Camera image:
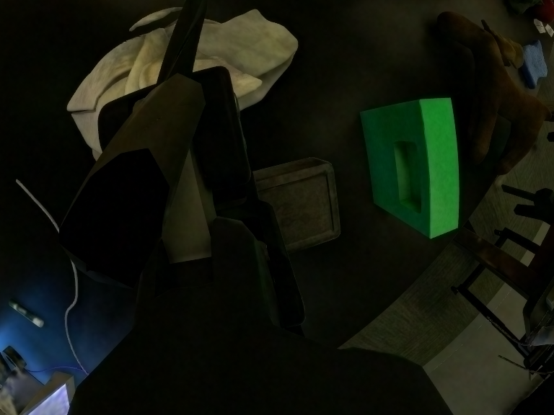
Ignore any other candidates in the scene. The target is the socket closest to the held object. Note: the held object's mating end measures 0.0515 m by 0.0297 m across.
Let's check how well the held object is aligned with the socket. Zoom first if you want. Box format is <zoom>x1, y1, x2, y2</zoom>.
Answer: <zoom>230, 30, 510, 310</zoom>
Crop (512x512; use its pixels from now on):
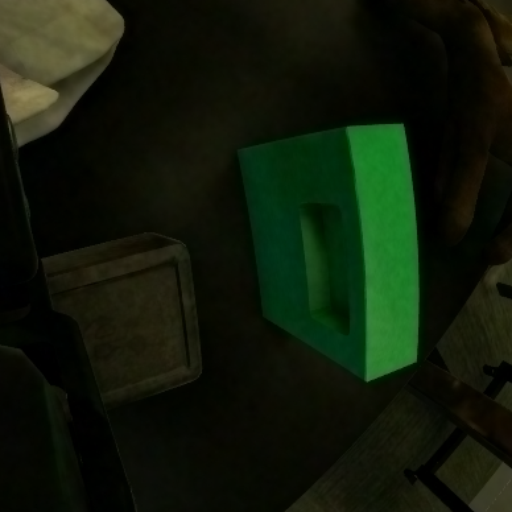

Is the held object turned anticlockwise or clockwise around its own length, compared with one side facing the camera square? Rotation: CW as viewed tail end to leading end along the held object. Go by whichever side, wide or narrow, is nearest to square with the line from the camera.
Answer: clockwise

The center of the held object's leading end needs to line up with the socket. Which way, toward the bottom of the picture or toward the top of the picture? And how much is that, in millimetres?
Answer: 0.1 mm down

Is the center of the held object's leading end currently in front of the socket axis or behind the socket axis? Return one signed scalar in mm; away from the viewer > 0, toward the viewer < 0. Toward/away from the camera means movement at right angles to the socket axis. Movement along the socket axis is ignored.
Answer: -5.8

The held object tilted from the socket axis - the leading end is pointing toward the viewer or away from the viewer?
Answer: away

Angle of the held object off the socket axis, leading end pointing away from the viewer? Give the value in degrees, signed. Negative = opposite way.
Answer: 9

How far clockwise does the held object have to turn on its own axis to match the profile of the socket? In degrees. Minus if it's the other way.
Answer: -5

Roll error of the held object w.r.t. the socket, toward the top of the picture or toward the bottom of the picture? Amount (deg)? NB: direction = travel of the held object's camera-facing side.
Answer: 5° down

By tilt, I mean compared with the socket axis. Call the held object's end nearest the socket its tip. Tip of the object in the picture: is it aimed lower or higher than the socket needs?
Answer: higher

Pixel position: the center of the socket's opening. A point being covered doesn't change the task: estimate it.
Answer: (324, 266)

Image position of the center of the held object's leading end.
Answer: (182, 301)

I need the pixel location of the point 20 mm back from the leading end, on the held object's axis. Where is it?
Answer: (132, 316)

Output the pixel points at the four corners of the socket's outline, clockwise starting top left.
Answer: (297, 201), (340, 204), (349, 338), (310, 317)

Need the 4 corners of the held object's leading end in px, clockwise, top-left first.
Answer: (157, 233), (192, 244), (206, 373), (174, 345)

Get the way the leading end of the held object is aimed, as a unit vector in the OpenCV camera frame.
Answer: [0.95, -0.27, 0.16]

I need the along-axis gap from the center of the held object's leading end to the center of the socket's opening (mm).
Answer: 66.4

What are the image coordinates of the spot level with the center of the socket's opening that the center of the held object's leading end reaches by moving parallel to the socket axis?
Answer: (331, 264)

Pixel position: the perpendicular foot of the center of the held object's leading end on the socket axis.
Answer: (179, 302)

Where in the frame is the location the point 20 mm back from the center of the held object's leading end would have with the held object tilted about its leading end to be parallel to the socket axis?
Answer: (129, 314)

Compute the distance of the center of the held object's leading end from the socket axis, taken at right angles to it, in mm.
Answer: 5.8
